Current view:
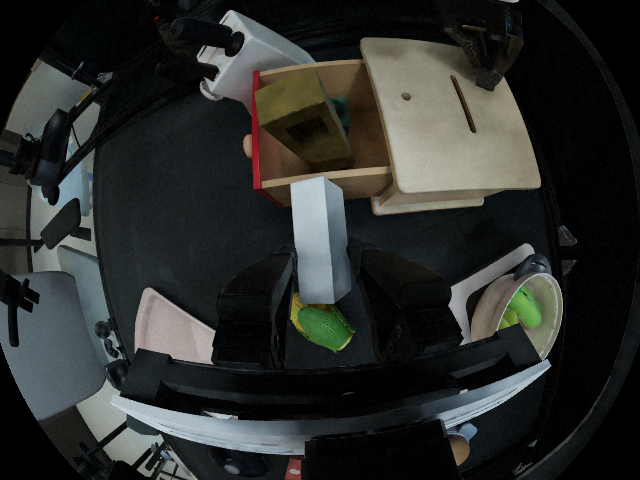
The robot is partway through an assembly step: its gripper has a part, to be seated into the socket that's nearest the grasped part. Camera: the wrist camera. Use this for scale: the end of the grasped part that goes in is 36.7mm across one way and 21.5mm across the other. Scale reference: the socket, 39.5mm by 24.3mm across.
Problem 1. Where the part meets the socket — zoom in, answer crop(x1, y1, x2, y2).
crop(220, 70, 500, 350)
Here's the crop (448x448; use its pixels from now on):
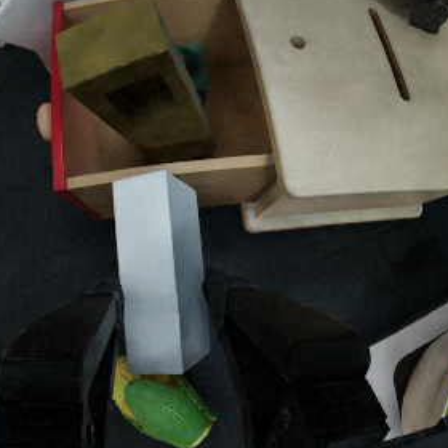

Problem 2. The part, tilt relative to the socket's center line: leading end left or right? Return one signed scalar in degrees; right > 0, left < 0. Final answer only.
8

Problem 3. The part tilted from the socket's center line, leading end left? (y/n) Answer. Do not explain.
No

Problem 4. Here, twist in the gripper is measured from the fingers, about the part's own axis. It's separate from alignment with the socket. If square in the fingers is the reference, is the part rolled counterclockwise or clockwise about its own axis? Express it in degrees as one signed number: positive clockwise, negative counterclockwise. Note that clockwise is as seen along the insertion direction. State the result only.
-26

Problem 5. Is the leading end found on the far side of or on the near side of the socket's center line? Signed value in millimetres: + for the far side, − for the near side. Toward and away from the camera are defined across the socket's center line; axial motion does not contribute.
-0.9

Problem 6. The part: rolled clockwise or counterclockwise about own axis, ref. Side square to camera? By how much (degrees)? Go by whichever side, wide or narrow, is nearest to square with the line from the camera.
22 degrees counterclockwise

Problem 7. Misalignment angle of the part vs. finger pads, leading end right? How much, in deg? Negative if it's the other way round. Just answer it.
-4

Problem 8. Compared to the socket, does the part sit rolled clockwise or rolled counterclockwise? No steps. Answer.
Counterclockwise
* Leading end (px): (157, 185)
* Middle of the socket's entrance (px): (146, 103)
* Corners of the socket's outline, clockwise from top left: (101, 95), (160, 73), (183, 112), (135, 127)
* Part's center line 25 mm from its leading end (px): (162, 247)
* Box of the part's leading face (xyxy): [110, 168, 196, 197]
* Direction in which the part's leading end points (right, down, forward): [-0.09, -1.00, 0.03]
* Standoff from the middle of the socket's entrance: 37.5 mm
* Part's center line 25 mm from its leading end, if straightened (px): (171, 245)
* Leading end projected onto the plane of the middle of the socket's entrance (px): (138, 104)
